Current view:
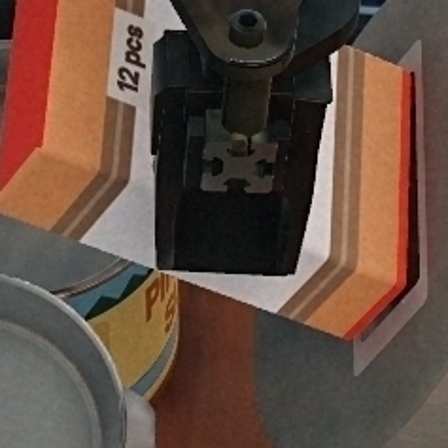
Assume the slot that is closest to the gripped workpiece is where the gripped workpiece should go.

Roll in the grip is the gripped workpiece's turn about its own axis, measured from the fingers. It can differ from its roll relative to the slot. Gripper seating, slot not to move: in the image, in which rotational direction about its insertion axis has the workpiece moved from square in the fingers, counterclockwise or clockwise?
Clockwise
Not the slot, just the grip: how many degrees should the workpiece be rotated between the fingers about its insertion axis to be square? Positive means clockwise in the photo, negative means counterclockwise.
-9.4°
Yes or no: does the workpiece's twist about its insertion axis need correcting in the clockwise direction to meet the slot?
No
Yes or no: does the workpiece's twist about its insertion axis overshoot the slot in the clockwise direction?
Yes
